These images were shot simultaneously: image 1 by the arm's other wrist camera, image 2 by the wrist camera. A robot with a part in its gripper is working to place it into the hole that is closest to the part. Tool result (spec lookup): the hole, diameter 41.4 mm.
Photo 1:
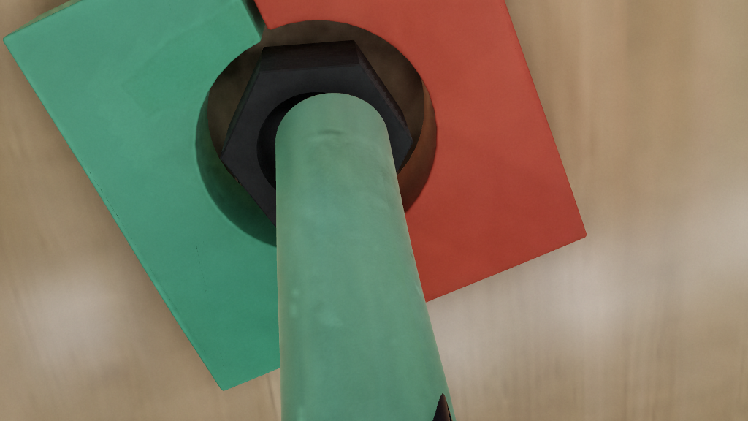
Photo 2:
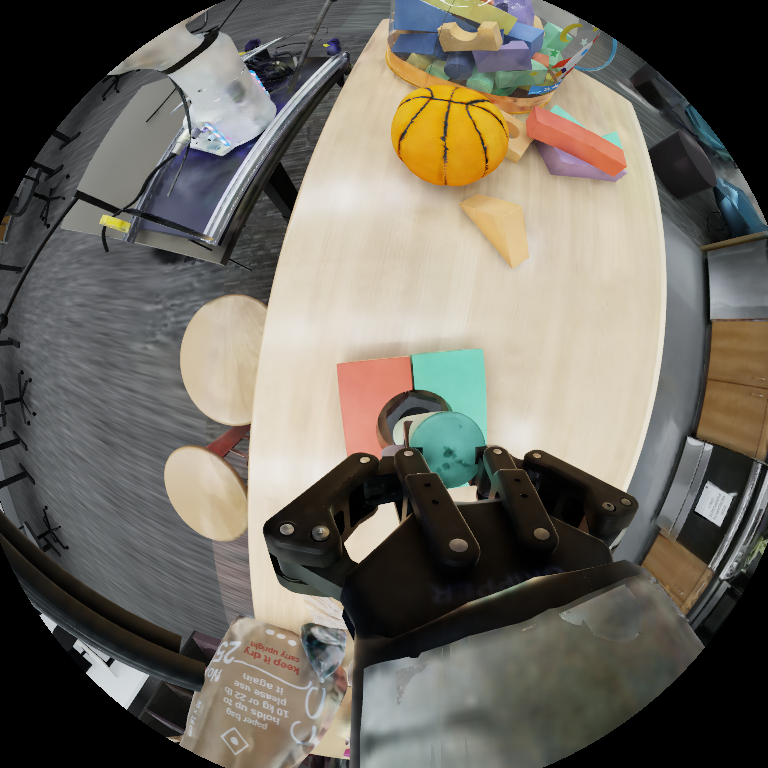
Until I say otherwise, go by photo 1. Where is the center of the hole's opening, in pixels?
(317, 150)
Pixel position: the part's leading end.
(332, 140)
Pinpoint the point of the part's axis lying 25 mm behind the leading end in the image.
(337, 184)
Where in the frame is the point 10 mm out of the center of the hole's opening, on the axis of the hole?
(317, 160)
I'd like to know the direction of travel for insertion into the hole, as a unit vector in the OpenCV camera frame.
[-0.07, -0.40, 0.91]
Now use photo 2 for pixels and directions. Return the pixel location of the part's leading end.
(411, 434)
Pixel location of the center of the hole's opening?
(417, 426)
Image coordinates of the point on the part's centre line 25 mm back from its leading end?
(414, 435)
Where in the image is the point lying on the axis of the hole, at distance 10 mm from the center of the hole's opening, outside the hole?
(418, 429)
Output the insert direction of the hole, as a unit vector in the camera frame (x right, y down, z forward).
[0.02, -0.11, 0.99]
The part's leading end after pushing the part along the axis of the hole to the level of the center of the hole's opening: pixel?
(410, 431)
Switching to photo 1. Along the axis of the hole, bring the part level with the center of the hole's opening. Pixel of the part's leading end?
(331, 130)
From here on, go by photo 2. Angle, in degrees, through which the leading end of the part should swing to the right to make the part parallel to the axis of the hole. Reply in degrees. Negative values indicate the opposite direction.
6
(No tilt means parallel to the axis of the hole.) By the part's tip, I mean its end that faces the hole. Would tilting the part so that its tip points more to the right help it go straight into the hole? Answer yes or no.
yes
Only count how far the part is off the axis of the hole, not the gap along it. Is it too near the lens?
No
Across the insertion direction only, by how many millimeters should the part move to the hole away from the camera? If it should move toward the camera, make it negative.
-3 mm
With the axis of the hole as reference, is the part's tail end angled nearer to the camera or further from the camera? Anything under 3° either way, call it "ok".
nearer
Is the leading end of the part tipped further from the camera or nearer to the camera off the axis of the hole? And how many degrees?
12° further
